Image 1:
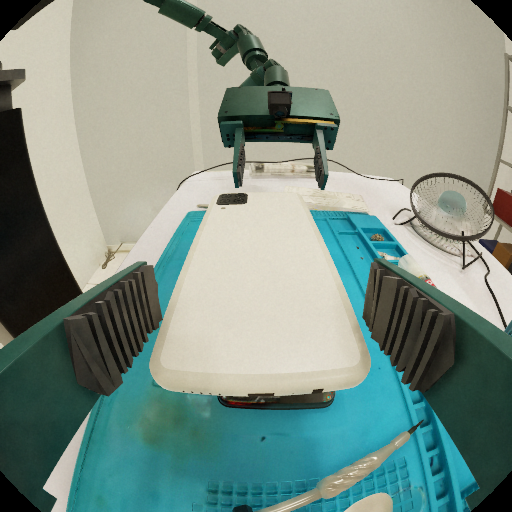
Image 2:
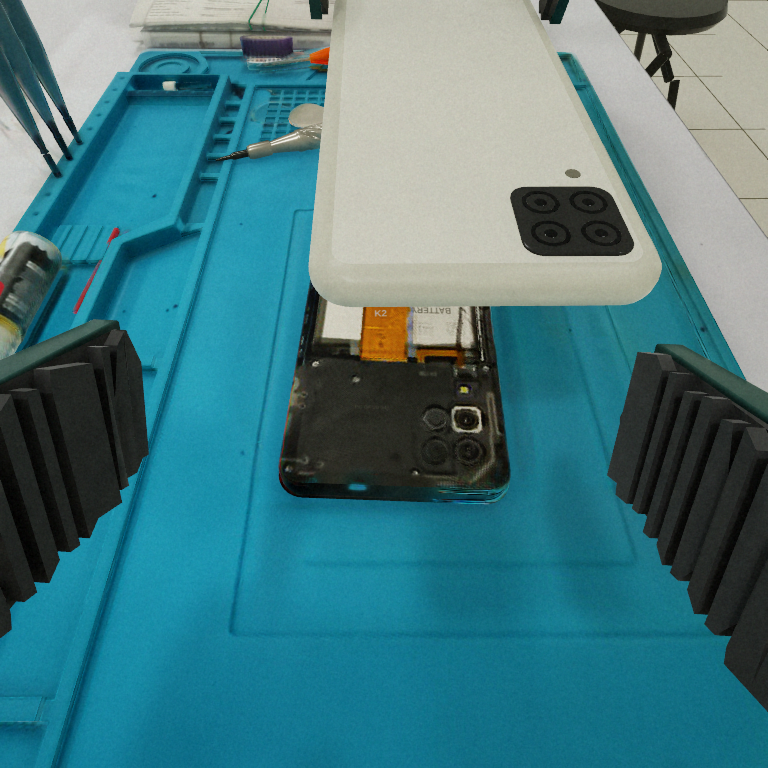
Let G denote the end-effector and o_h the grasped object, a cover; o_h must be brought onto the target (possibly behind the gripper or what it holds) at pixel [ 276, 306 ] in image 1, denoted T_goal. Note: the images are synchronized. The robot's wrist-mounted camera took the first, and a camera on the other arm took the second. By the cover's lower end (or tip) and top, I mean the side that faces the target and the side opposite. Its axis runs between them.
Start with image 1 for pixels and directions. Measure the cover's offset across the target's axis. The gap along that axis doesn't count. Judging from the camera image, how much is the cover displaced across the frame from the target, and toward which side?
13 mm toward the left

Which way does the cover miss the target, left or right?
left

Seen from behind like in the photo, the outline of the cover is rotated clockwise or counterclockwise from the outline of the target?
counterclockwise

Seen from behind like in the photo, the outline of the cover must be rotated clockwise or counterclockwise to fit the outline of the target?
clockwise

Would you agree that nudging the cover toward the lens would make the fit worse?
Yes
